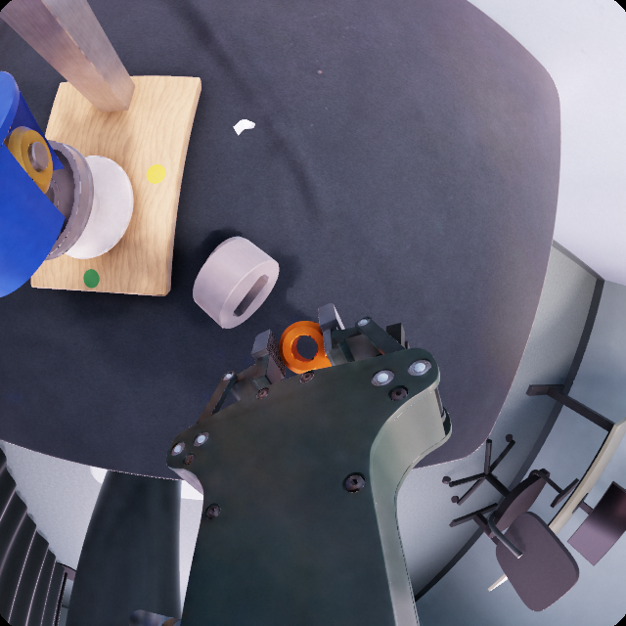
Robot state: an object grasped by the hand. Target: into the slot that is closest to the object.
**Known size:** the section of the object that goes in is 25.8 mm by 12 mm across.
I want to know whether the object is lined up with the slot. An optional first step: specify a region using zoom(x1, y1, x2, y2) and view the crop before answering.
zoom(160, 240, 330, 410)
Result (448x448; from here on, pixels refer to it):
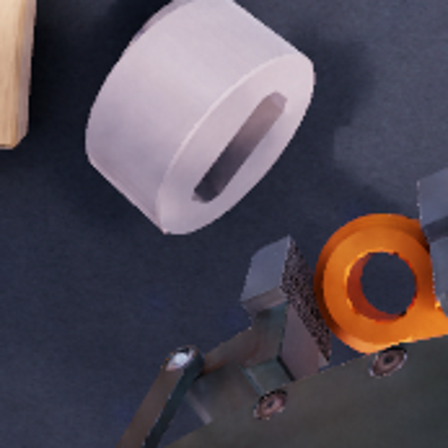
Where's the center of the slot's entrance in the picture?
[240, 148]
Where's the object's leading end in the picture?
[332, 240]
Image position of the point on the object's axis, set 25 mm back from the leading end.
[437, 323]
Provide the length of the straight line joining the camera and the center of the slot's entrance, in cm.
15.7 cm
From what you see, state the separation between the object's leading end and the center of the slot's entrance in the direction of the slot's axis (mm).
27 mm
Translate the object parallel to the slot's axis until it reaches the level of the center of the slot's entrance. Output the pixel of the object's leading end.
[231, 155]
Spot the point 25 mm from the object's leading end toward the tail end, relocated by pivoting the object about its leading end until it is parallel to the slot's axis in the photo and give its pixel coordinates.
[436, 325]
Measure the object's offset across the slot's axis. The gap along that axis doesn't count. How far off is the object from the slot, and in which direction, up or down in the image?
2 mm down
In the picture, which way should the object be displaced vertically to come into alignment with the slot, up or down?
Up
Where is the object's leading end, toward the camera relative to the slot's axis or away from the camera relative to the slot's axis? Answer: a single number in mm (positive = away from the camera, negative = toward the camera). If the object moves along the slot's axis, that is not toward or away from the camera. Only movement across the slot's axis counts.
-1
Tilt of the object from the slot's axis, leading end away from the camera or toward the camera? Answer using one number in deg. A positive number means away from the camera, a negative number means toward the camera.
-1
